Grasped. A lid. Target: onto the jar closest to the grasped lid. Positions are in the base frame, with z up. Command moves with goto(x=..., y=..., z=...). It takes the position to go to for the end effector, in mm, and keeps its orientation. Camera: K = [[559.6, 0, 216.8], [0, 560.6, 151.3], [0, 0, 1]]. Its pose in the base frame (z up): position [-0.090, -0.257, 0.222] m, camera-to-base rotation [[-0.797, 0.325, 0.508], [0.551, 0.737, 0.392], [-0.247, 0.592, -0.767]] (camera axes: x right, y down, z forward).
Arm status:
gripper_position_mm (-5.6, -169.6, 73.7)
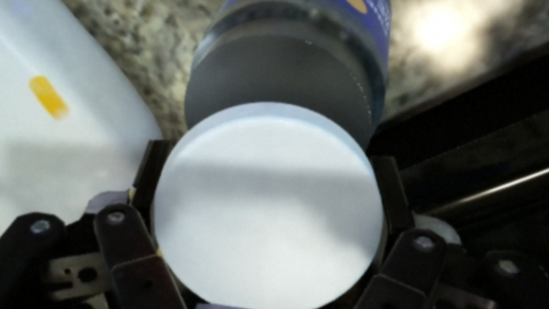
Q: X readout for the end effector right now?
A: -5.6
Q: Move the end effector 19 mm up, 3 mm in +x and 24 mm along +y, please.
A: goto(x=-2.6, y=-145.6, z=92.7)
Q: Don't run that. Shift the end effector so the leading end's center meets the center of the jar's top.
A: goto(x=-14.1, y=-185.1, z=55.6)
